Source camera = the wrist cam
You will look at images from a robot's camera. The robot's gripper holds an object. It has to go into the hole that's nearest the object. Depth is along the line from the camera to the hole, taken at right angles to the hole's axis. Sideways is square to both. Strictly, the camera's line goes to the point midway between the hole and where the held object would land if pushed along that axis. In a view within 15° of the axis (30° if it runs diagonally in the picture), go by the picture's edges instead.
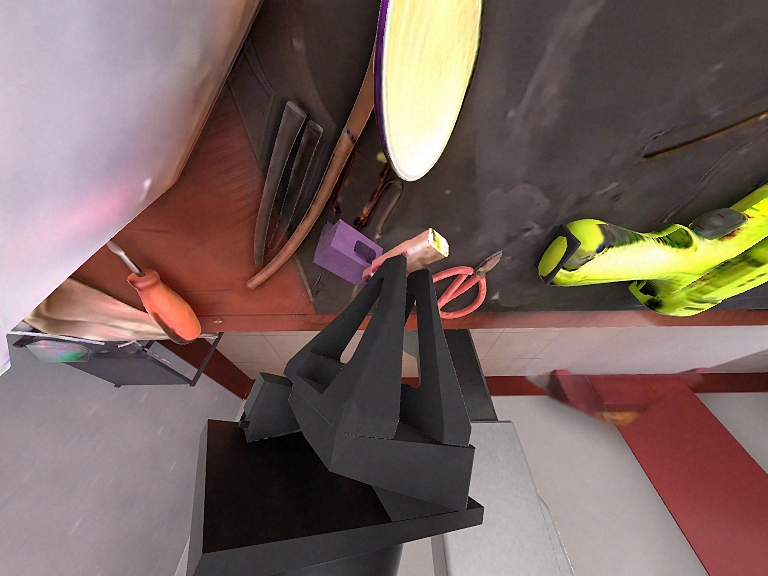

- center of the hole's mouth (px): (365, 252)
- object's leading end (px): (369, 277)
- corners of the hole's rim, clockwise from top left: (357, 238), (376, 252), (373, 266), (352, 253)
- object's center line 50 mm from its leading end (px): (424, 248)
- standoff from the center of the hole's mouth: 1.6 mm
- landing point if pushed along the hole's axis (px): (367, 278)
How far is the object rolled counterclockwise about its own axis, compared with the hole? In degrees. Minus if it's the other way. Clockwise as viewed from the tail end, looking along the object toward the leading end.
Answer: 2
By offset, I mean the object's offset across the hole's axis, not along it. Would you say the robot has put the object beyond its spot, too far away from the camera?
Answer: No
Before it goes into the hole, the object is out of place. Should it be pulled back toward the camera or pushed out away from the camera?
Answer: Pushed out
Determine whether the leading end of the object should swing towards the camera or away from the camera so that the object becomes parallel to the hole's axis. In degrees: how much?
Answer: towards, 1°
